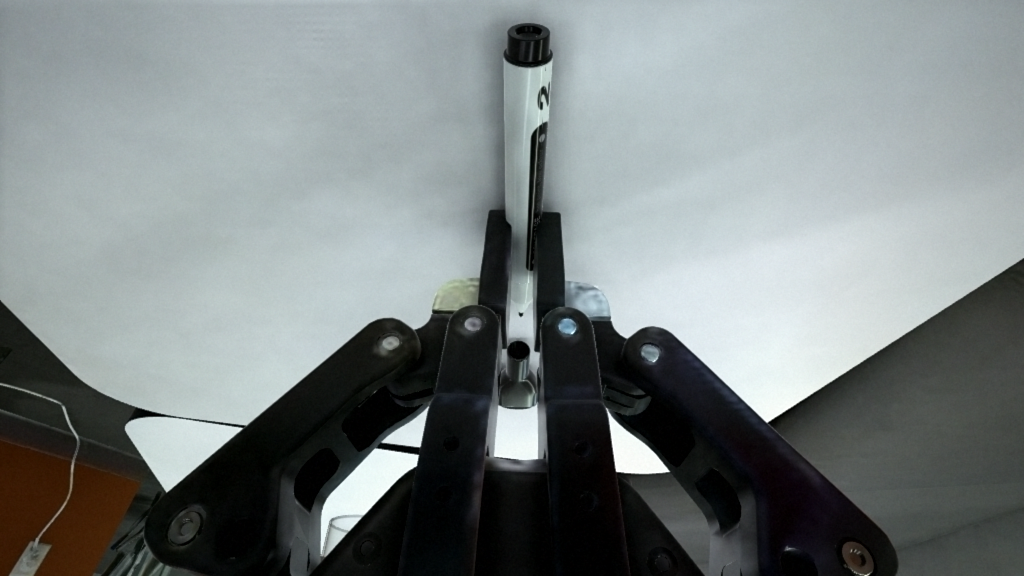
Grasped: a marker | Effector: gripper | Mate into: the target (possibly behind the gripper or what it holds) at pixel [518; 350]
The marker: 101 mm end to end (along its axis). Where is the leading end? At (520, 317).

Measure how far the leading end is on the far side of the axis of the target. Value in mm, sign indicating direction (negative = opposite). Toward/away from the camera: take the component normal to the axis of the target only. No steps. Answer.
-2
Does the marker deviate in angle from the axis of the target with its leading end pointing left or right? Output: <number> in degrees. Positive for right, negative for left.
0.7
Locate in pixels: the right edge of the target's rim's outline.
(528, 350)
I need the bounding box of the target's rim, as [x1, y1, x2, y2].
[508, 341, 528, 358]
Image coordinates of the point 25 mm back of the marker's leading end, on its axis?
(522, 273)
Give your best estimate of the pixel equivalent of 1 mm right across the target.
2.4
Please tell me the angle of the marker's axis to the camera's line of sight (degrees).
36.2 deg
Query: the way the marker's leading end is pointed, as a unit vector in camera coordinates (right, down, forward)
[0.00, 0.64, 0.77]
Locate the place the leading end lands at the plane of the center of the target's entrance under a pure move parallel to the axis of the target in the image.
(519, 353)
